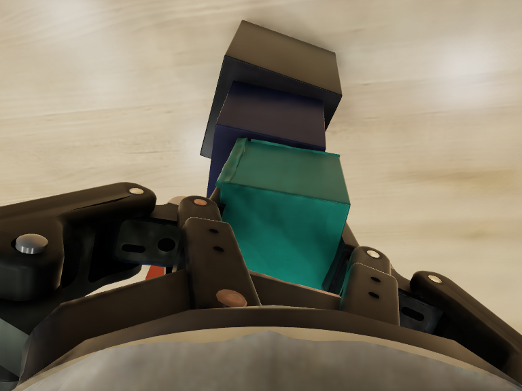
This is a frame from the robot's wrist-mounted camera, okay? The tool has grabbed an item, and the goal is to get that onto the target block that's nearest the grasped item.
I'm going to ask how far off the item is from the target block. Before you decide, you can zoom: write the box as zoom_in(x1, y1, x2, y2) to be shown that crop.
zoom_in(170, 50, 470, 350)
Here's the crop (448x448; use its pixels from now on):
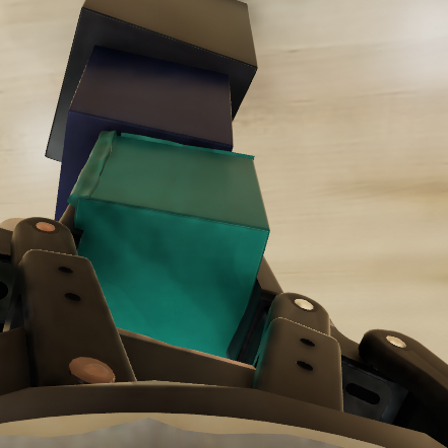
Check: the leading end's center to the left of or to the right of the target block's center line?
Right
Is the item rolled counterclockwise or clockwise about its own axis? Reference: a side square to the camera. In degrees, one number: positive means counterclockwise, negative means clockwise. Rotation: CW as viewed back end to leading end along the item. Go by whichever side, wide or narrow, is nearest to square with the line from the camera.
-3.9
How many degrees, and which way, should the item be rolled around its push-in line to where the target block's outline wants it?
3.4° clockwise.
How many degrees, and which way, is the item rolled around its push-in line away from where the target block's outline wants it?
3.4° counterclockwise.
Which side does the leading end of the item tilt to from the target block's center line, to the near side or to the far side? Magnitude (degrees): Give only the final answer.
Far side, 11.7°
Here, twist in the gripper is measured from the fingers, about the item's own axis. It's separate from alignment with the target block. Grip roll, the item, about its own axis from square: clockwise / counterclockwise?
Counterclockwise
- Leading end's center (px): (164, 209)
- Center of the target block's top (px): (135, 194)
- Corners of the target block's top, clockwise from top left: (67, 109), (235, 146), (193, 265), (51, 235)
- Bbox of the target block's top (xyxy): [51, 109, 235, 265]
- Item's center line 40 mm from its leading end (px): (156, 280)
